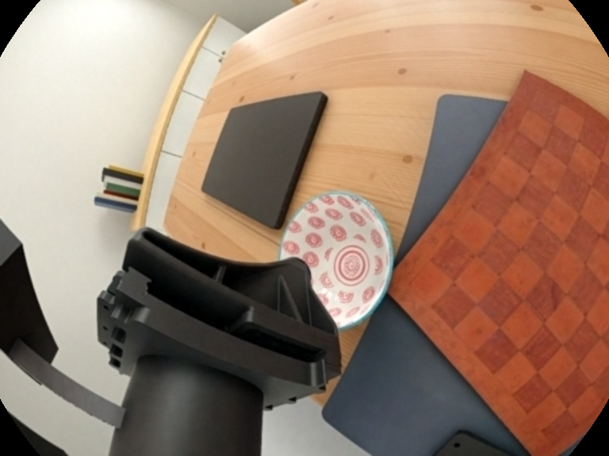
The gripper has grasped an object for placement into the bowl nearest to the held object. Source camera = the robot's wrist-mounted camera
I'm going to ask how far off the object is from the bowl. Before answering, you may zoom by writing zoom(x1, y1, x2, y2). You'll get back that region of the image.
zoom(210, 156, 510, 456)
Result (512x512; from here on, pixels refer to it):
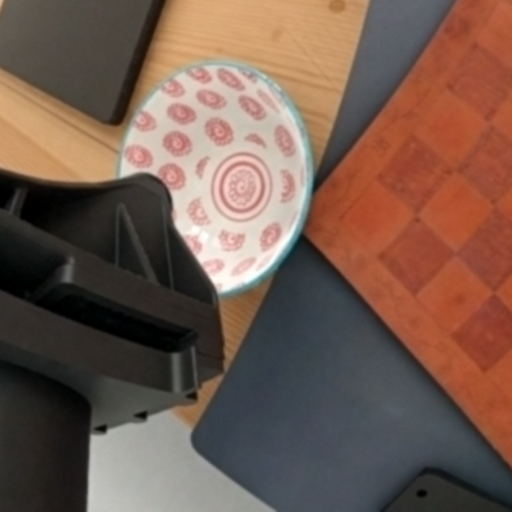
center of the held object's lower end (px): [146, 201]
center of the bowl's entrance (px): [197, 178]
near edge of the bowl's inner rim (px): [306, 180]
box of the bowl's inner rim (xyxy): [119, 66, 305, 292]
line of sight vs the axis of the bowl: 37°
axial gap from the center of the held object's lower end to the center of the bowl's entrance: 24 mm
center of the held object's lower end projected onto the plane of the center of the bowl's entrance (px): [179, 202]
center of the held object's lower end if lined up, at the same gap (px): [165, 175]
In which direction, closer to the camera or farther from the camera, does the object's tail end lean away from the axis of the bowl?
closer
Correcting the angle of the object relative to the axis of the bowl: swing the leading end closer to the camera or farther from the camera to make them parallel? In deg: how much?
closer, 13°
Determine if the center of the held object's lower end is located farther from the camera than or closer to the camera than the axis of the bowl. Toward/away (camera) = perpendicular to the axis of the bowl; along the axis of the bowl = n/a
farther
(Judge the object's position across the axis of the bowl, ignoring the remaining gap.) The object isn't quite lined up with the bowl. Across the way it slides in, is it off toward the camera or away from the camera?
away
